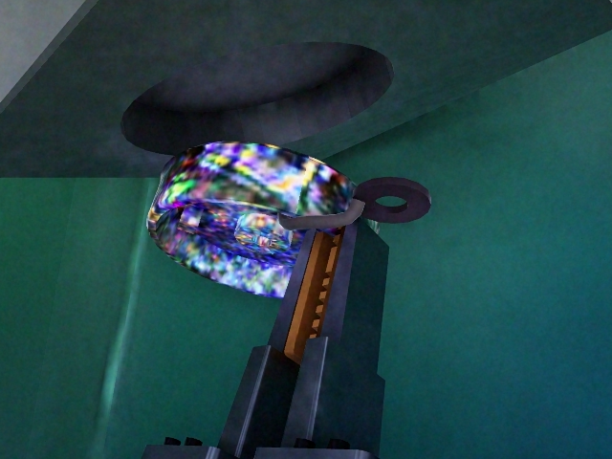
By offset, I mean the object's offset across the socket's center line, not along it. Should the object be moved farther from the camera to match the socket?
No

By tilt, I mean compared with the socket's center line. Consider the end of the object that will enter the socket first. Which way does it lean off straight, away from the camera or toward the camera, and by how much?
Away from the camera, 22.3°

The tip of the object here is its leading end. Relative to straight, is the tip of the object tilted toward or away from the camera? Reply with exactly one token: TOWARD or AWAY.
AWAY

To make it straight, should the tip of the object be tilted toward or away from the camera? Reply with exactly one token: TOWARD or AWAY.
TOWARD

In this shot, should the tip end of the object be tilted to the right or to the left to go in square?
It should be tilted to the left.

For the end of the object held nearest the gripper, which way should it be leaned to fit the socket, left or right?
right

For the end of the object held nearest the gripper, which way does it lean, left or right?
left

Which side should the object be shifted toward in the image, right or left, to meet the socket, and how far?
Right, 3.6 mm

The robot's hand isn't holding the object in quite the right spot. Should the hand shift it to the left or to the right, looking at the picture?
It should shift it to the right.

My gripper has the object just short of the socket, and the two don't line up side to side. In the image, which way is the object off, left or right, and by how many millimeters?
Left, 3.6 mm
